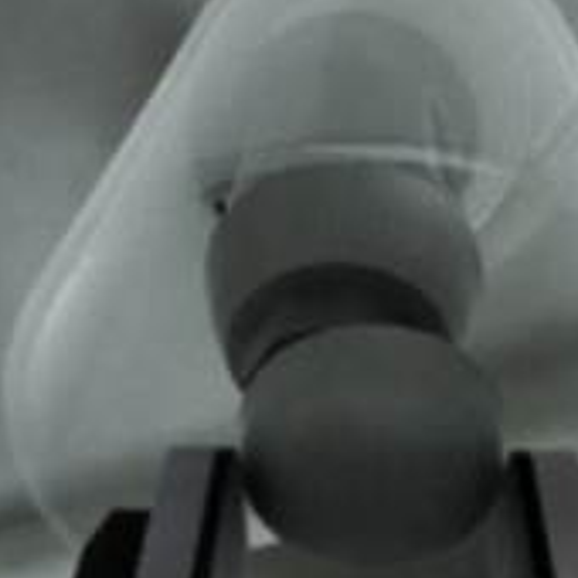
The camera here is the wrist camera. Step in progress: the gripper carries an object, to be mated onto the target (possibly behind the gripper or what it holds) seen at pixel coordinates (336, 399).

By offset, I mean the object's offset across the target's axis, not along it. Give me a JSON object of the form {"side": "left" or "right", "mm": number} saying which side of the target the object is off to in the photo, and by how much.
{"side": "right", "mm": 4}
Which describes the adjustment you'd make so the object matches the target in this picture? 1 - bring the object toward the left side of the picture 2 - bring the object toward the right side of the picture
1
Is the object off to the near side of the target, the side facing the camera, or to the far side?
near
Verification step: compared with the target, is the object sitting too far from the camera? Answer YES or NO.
NO
